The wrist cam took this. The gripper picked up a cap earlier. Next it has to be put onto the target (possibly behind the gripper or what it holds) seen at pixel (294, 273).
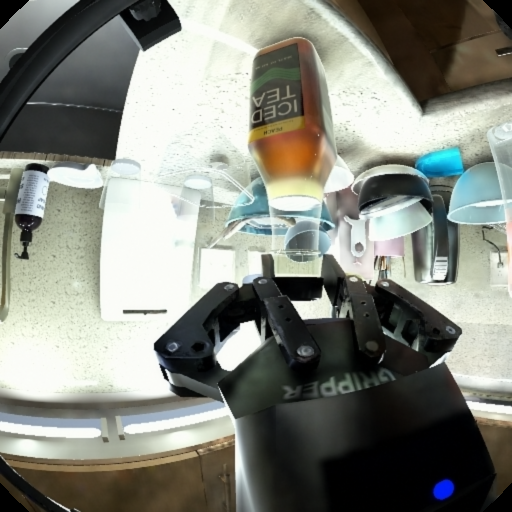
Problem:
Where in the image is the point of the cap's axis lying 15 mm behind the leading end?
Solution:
[296, 298]
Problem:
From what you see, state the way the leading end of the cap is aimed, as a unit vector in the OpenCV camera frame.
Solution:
[0.03, -0.99, 0.12]
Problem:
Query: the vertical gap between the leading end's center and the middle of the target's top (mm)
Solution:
2.6 mm
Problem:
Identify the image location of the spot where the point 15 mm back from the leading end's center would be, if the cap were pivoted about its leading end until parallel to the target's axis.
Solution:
[295, 298]
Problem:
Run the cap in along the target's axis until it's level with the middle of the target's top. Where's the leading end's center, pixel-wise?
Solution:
[296, 273]
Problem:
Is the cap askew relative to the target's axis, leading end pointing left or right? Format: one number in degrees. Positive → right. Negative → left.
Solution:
0
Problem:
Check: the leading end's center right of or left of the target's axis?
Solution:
right
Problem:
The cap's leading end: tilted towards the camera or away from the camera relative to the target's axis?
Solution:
away
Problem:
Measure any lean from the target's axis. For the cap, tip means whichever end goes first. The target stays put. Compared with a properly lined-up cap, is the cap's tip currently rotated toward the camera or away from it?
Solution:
The tip is rotated 4° away from the camera.
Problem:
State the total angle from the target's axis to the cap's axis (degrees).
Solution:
4 degrees
